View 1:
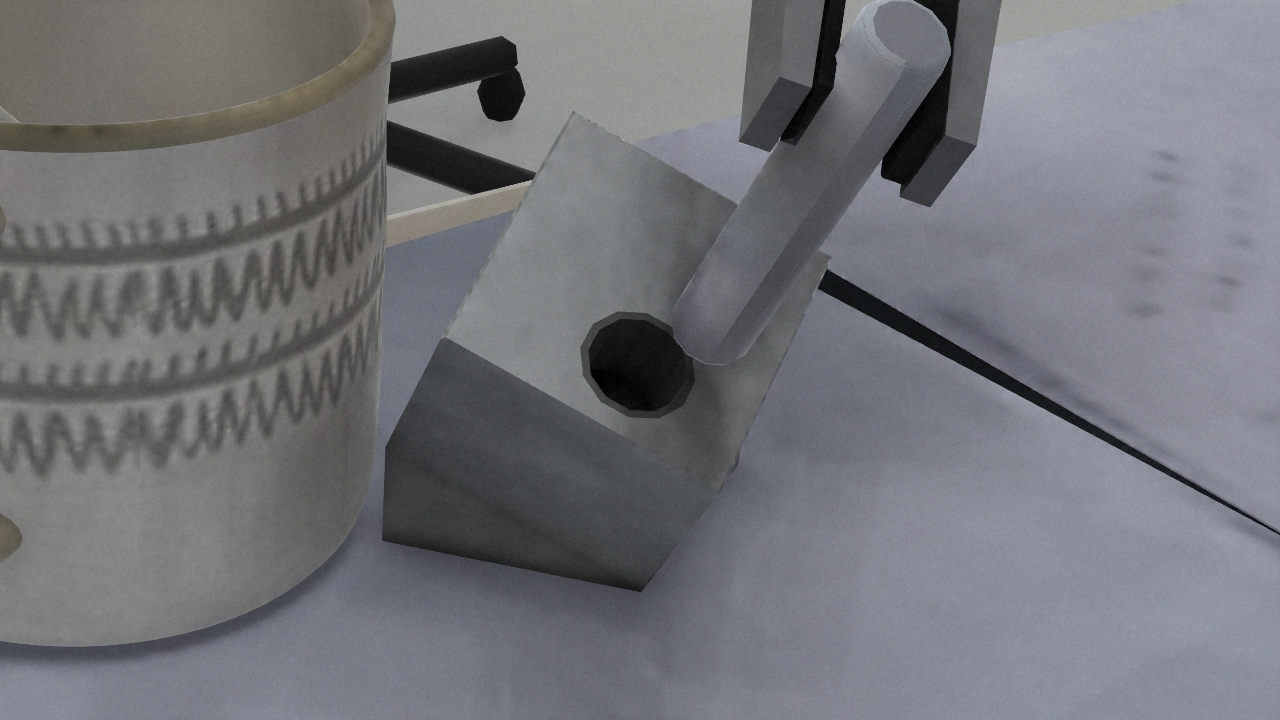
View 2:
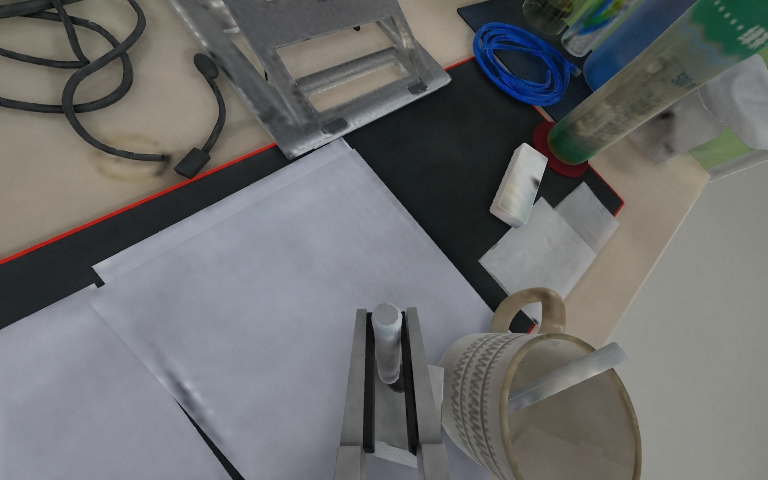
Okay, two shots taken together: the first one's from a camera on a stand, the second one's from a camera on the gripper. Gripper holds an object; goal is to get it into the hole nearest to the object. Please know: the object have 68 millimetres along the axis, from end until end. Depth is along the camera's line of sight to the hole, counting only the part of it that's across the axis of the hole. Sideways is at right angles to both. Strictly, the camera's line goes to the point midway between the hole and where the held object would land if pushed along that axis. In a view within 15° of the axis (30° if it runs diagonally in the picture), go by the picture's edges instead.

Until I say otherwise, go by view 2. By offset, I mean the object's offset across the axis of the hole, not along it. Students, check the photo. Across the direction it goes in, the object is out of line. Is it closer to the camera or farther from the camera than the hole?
Closer

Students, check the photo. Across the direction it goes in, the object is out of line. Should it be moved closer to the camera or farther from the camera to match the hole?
Farther

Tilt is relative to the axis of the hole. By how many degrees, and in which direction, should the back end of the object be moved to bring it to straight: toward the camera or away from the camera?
5°, away from the camera

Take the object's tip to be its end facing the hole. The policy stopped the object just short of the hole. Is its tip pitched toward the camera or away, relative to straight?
Its tip is pitched away from the camera.

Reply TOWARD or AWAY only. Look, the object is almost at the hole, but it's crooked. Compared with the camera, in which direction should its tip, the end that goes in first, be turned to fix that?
TOWARD

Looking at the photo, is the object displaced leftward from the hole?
Yes

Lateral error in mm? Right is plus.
-6.3 mm
